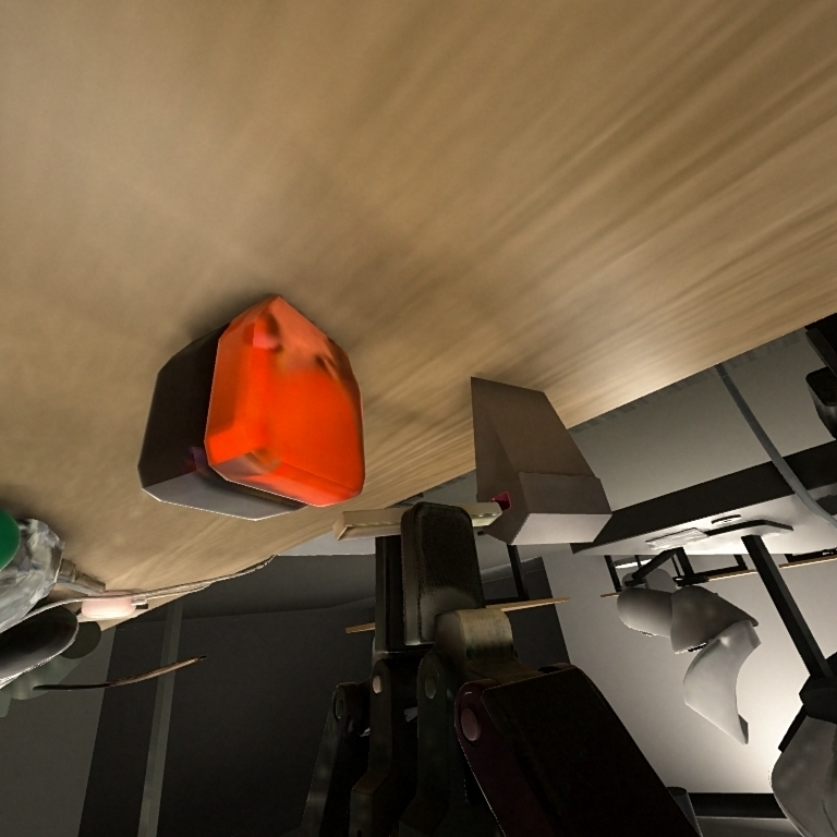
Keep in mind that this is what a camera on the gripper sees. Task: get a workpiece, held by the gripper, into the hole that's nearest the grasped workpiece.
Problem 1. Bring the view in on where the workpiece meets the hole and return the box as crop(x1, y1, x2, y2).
crop(450, 470, 560, 580)
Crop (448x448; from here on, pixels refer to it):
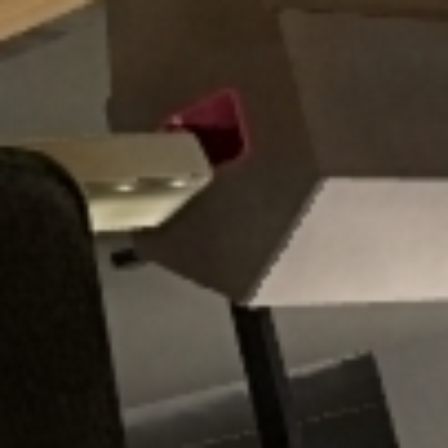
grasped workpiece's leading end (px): (175, 177)
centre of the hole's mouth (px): (203, 138)
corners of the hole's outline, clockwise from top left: (162, 125), (230, 90), (246, 152), (176, 184)
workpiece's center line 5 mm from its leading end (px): (133, 181)
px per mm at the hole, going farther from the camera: 7.6
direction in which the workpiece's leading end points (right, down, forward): [0.82, 0.07, 0.56]
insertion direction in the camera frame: [0.86, 0.12, 0.49]
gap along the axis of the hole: 3 mm
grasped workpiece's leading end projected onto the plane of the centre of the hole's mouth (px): (204, 178)

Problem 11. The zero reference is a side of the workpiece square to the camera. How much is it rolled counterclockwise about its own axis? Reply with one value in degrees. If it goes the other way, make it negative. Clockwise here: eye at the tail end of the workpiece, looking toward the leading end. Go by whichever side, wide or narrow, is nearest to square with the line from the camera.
26

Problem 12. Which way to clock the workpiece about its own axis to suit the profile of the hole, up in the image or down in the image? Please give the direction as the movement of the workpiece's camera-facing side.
down

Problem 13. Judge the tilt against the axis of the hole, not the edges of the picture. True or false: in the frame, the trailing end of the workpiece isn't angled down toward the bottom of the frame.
False

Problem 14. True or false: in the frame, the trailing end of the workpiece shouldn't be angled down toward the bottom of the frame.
True
